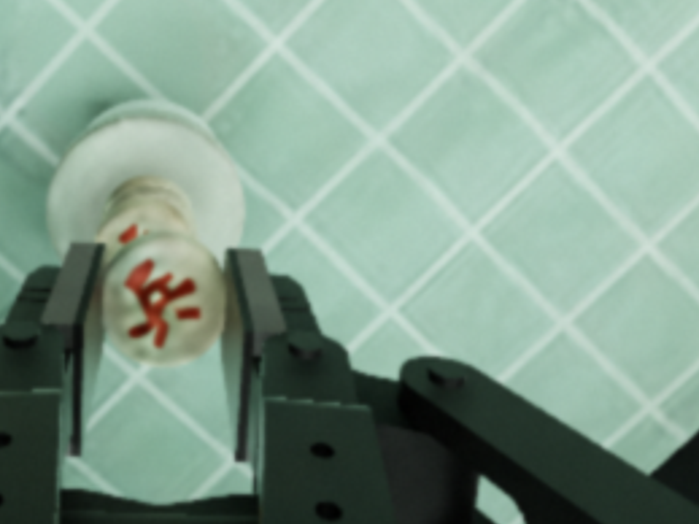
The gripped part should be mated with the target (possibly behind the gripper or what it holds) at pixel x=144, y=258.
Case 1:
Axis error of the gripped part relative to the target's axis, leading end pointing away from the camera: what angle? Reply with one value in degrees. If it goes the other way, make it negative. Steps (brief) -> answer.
If it were straight, the gripped part would be seen about 24° from end-on
It's seen about 16° from end-on
Its back end leans 24 - 16 = 8° towards the camera, so its leading end points away from the camera
Answer: 8
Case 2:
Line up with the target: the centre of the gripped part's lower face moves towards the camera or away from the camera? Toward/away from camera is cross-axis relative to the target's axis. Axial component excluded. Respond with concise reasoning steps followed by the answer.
Leading end at (164, 290), target at (144, 258)
Gap along the axis ≈ 30.0 mm
Pushed straight on, it lands at (164, 238)
Its miss has a component of 19.9 px towards the camera
Scale that way ≈ 3.97 px/mm
Offset = 19.9 / 3.97 = 5.0 mm
Answer: away
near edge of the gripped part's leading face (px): (166, 229)
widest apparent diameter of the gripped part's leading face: 124 px
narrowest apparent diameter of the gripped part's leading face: 122 px
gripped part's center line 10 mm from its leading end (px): (163, 305)
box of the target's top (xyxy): [93, 209, 195, 306]
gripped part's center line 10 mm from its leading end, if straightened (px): (164, 312)
